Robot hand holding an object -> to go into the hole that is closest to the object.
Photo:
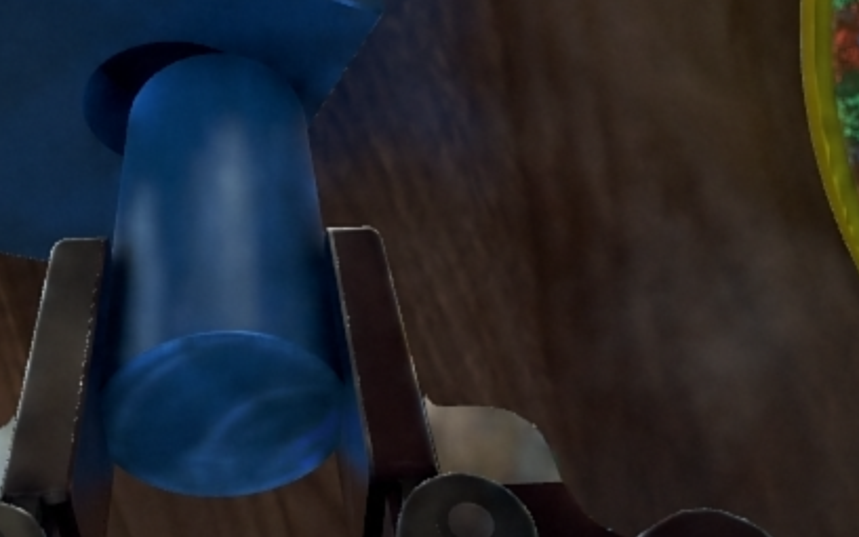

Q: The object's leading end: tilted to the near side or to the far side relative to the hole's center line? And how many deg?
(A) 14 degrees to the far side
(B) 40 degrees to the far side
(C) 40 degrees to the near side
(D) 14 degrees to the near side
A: A
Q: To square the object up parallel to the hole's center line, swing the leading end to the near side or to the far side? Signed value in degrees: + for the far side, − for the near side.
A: -14
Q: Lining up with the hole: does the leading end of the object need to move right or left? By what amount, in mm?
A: 7 mm left
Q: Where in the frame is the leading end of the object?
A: [217, 130]
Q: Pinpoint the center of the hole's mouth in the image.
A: [175, 110]
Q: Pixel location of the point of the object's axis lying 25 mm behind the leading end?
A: [219, 226]
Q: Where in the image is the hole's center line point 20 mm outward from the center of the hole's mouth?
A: [173, 204]
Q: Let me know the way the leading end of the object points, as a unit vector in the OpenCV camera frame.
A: [-0.06, -0.61, 0.79]
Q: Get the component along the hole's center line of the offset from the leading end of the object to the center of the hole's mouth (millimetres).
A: 4
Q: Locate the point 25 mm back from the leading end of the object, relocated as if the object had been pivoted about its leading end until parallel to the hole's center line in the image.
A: [218, 254]
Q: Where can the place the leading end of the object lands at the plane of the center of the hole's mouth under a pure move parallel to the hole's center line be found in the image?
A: [217, 111]
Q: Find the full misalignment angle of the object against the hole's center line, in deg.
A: 14
